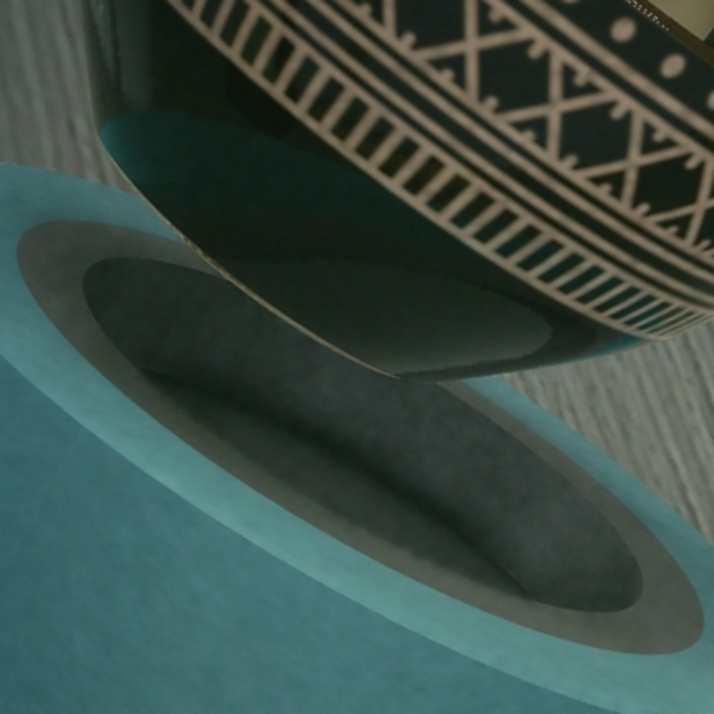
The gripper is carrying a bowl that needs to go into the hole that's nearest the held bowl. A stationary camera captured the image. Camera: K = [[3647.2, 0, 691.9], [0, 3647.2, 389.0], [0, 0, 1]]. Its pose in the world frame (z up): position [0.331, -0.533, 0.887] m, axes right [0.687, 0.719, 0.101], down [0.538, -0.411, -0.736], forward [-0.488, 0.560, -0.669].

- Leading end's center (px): [265, 251]
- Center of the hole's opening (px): [368, 429]
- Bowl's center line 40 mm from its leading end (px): [457, 5]
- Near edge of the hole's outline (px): [330, 510]
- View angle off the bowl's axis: 78°
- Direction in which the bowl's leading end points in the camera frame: [-0.62, 0.76, 0.17]
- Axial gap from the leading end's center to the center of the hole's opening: 14.7 mm
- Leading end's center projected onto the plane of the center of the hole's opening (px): [208, 348]
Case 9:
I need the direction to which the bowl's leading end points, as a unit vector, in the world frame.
[-0.10, -0.66, -0.74]
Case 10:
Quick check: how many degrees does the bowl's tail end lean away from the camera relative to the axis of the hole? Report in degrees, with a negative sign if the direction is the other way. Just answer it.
1
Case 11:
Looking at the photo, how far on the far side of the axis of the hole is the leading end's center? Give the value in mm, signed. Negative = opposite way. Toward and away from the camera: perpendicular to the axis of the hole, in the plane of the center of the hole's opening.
-4.9
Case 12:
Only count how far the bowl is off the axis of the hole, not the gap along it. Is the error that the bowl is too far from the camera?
No
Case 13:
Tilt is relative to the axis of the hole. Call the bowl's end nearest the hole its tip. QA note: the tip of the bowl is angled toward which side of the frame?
Left
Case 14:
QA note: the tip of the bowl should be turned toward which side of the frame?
Right
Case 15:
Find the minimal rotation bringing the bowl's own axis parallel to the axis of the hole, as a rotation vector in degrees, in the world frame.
[5, -5, 4]
